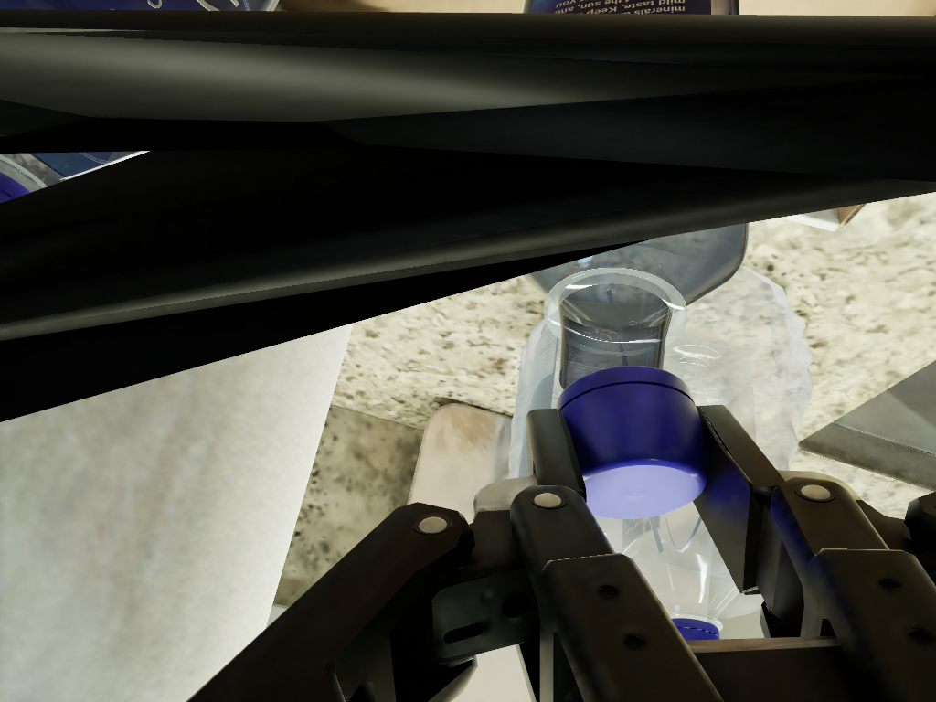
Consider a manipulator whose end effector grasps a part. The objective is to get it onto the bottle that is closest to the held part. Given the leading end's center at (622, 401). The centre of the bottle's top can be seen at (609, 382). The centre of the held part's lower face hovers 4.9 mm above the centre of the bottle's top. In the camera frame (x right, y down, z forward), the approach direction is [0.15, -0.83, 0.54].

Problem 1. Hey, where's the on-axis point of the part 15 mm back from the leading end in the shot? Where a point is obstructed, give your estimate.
(630, 463)
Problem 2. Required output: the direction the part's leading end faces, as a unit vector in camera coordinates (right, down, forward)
[0.00, -0.81, 0.58]
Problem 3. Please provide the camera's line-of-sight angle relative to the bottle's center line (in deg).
58
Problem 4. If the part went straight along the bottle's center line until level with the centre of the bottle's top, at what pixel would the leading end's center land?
(623, 382)
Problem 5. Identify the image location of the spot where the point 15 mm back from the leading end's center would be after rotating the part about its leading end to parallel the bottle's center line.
(618, 464)
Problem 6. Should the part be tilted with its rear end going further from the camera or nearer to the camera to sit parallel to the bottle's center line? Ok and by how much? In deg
1° further
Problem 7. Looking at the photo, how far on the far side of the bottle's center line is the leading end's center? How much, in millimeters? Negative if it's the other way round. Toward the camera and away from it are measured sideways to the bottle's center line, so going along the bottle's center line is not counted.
-0.4
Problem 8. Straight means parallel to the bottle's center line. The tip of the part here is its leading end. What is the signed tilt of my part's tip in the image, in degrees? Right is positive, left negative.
-9°
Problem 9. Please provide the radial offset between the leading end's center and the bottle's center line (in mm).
3.0
